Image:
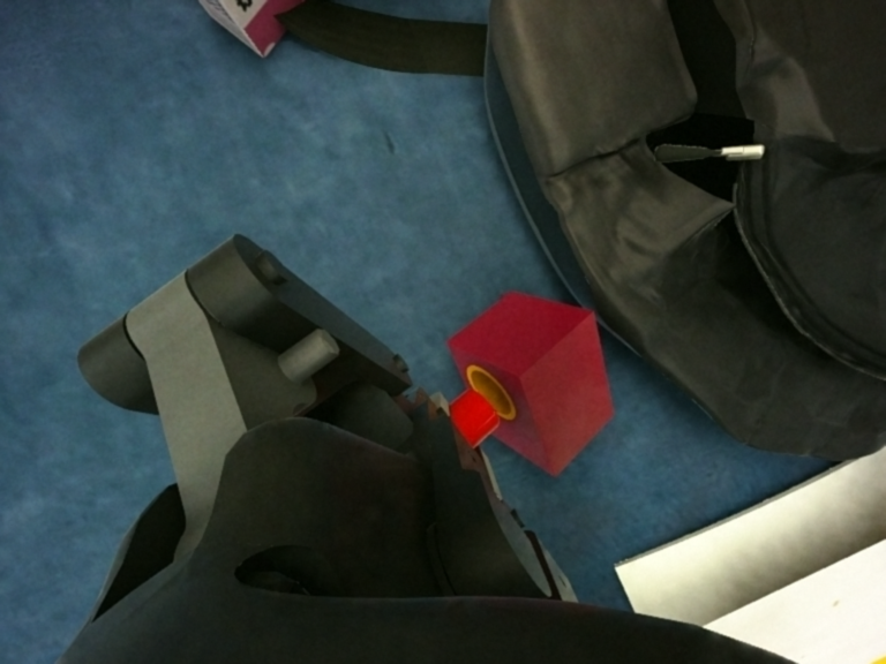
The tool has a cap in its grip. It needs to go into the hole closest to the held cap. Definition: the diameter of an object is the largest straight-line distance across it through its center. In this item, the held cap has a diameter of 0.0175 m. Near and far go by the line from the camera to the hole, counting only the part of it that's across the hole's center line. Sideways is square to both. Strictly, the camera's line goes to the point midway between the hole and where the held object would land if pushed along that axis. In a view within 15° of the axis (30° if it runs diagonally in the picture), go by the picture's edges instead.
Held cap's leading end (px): (483, 406)
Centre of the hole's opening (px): (490, 392)
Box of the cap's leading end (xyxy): [467, 387, 500, 425]
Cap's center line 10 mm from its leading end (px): (463, 423)
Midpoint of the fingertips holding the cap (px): (439, 445)
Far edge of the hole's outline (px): (483, 399)
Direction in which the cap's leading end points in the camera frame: [0.75, -0.57, 0.34]
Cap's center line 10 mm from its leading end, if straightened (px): (464, 423)
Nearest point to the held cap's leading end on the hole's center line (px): (473, 407)
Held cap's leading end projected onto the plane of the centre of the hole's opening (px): (501, 390)
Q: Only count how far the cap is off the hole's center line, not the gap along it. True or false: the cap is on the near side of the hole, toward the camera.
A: True
